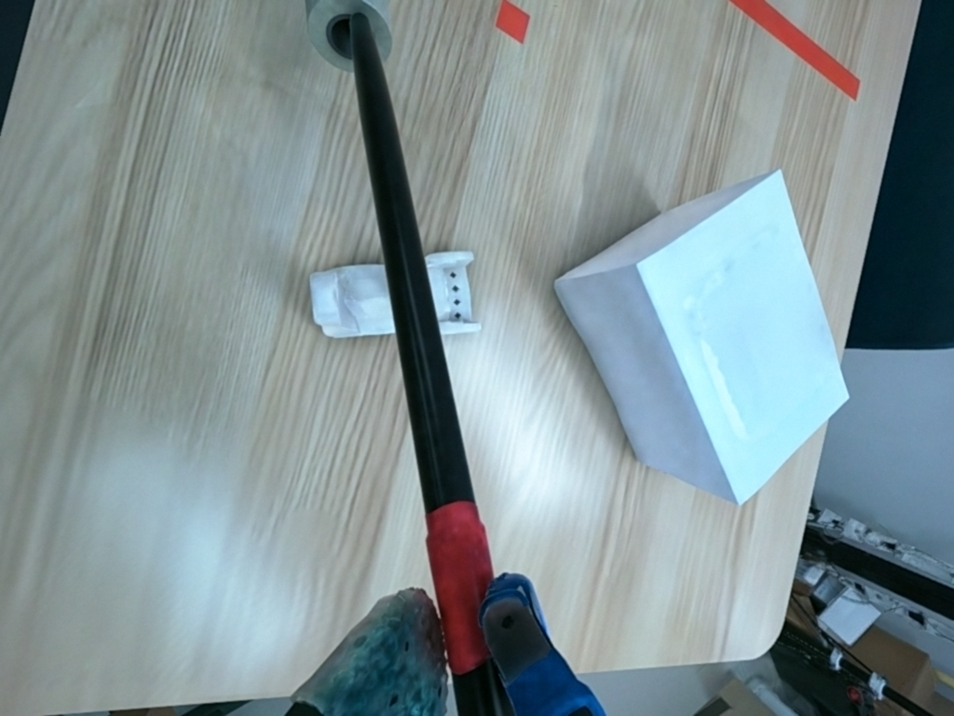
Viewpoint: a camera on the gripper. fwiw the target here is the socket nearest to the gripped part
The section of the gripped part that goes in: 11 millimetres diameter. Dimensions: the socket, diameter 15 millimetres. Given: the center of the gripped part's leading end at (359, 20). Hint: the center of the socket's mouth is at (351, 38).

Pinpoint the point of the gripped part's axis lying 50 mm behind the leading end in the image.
(377, 116)

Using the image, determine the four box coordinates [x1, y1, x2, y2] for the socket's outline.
[330, 18, 371, 56]

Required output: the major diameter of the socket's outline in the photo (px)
43 px

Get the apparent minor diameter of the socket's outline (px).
34 px

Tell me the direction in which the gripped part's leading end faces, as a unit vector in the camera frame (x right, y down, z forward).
[-0.22, -0.92, 0.31]

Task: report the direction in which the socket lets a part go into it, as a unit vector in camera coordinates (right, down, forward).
[-0.11, -0.99, 0.10]

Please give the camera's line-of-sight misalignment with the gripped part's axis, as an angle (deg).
28.0°

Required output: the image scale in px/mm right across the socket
2.7

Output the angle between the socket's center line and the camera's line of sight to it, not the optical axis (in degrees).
42.9°

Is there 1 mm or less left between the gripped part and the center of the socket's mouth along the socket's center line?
Yes

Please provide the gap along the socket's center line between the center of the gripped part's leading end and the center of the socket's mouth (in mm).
1 mm

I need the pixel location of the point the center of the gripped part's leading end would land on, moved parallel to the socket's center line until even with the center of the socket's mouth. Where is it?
(359, 18)

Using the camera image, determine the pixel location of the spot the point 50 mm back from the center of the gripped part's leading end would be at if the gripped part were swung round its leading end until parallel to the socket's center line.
(370, 144)

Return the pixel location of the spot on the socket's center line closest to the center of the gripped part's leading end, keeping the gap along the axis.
(351, 39)

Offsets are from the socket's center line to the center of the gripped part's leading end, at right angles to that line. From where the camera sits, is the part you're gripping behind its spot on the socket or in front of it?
In front

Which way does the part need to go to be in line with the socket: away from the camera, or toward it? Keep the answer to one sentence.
It needs to go away from the camera.

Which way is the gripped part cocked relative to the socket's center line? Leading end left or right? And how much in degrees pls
Left, 3.1°

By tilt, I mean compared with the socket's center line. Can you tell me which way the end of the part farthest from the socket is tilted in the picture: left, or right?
Right

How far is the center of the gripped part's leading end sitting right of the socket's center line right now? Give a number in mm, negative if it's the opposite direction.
+4

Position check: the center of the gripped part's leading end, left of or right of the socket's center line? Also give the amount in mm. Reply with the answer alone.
Right, 4 mm

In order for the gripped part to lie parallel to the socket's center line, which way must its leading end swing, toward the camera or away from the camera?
Toward
